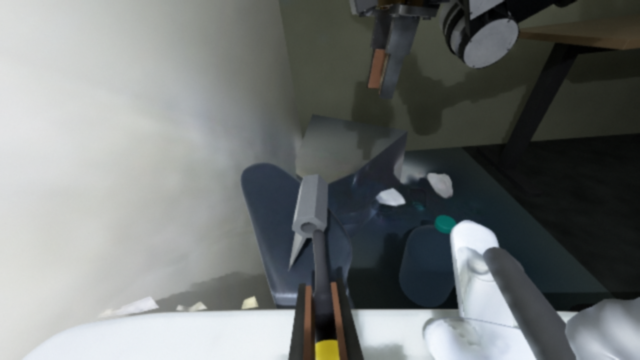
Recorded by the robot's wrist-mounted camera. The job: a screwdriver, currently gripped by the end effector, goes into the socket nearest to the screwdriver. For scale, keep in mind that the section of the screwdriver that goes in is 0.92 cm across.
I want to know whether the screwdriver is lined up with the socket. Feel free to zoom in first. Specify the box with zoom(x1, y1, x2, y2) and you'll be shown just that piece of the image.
zoom(280, 190, 380, 290)
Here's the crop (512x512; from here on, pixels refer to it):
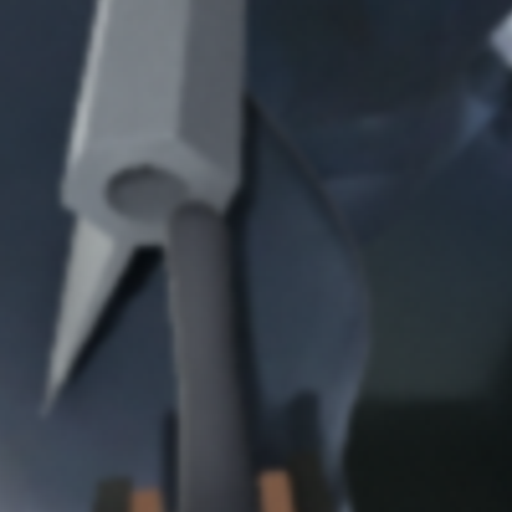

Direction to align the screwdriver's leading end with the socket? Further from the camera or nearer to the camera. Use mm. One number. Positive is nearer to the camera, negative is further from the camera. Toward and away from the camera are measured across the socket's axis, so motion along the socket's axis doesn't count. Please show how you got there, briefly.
Leading end at (194, 210), socket at (148, 195)
Gap along the axis ≈ 1.1 mm
Pushed straight in, it lands at (194, 204)
Its miss has a component of 4.8 px further from the camera
Scale that way ≈ 4.34 px/mm
Offset = 4.8 / 4.34 = 1.1 mm
=> 1.1

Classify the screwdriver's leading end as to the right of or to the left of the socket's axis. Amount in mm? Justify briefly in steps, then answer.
Leading end at (194, 210), socket at (148, 195)
Gap along the axis ≈ 1.1 mm
Pushed straight in, it lands at (194, 204)
Its miss has a component of 46.7 px to the right
Scale that way ≈ 6.75 px/mm
Offset = 46.7 / 6.75 = 6.9 mm
=> Right, 6.9 mm

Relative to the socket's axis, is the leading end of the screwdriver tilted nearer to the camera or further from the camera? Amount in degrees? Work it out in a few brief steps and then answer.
If it were straight, the screwdriver would be seen about 52° from end-on
It's seen about 52° from end-on
Its tail end leans 52 - 52 = 0°
=> 0°

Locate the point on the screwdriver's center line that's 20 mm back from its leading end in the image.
(204, 331)

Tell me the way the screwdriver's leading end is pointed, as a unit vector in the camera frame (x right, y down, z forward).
[-0.07, -0.62, 0.78]

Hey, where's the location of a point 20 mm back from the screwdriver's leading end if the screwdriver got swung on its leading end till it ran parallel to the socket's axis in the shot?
(185, 331)

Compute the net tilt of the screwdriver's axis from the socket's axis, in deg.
7°
